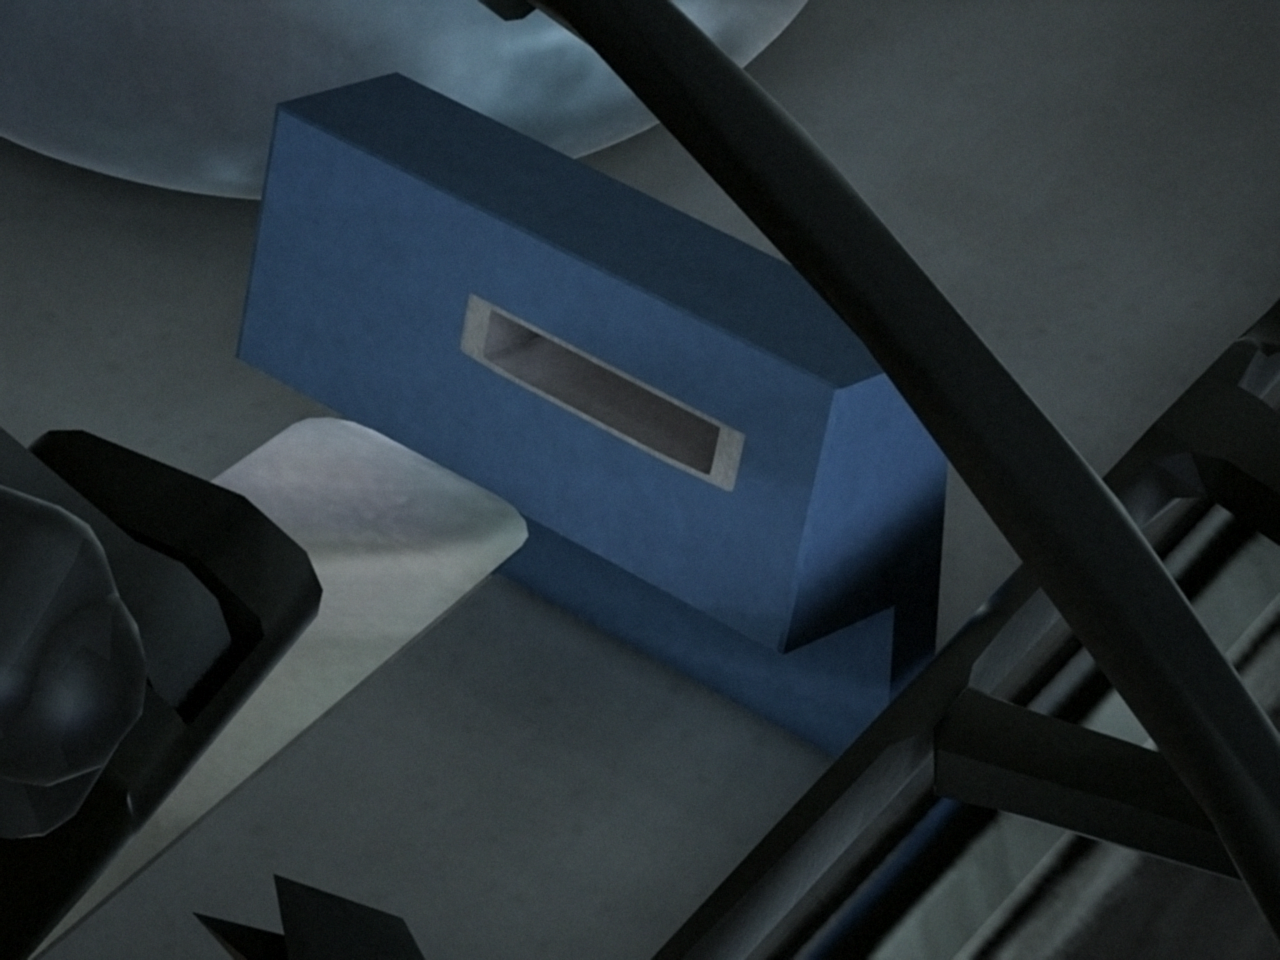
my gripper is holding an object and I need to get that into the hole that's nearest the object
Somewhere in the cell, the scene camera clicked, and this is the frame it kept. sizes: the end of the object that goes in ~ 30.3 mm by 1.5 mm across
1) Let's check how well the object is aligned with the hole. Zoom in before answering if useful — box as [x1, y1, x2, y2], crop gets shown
[170, 130, 890, 850]
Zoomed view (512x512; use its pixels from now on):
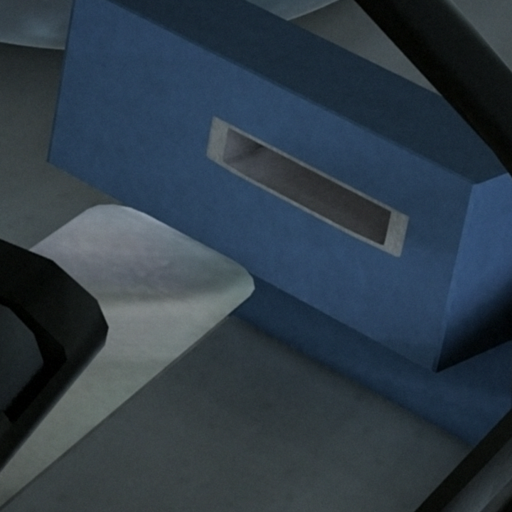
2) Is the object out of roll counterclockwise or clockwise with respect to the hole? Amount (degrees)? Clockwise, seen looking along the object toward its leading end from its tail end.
Clockwise, 8 deg
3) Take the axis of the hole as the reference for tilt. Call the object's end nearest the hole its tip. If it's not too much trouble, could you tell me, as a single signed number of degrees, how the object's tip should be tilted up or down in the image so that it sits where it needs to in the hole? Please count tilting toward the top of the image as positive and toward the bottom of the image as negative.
-11°
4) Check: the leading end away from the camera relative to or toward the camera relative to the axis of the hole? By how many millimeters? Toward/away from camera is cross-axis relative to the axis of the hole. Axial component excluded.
Toward, 1.4 mm
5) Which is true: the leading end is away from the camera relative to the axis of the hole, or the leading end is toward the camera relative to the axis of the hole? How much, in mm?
Toward, 1.4 mm
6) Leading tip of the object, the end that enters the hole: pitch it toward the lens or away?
Toward the lens
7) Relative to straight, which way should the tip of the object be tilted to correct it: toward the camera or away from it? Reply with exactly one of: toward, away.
toward
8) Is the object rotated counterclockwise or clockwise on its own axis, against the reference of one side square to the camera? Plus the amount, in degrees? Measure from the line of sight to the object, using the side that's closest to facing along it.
Counterclockwise, 29 deg
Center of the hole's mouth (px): (304, 187)
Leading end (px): (187, 239)
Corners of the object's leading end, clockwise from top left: (124, 202), (254, 271), (252, 277), (122, 208)
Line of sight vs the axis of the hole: 42 deg
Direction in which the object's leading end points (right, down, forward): [0.43, -0.37, 0.82]
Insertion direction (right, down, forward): [0.62, -0.24, 0.75]
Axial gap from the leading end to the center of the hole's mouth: 32.1 mm
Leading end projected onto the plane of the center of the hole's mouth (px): (314, 193)
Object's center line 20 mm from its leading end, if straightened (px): (102, 270)
